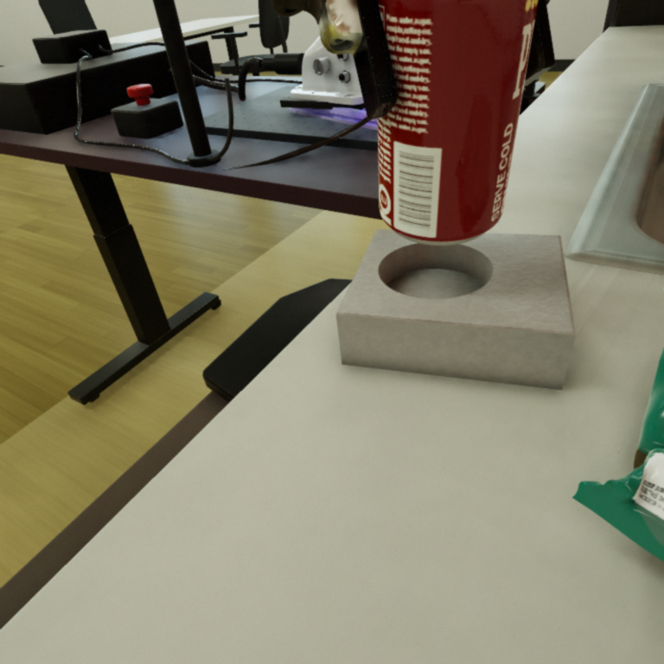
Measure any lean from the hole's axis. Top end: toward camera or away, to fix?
away
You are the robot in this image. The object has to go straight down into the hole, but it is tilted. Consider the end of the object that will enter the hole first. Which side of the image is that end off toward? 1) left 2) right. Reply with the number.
1
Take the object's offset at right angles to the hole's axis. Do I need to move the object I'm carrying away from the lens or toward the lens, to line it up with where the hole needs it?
I need to move it away from the lens.
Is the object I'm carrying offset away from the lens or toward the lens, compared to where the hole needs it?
It's offset toward the lens.
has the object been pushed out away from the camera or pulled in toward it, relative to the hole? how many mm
pulled in toward the camera, 3.8 mm
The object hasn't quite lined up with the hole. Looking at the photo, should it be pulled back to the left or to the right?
It should be pulled back to the left.
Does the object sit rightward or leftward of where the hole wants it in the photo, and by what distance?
Rightward, 1.5 mm
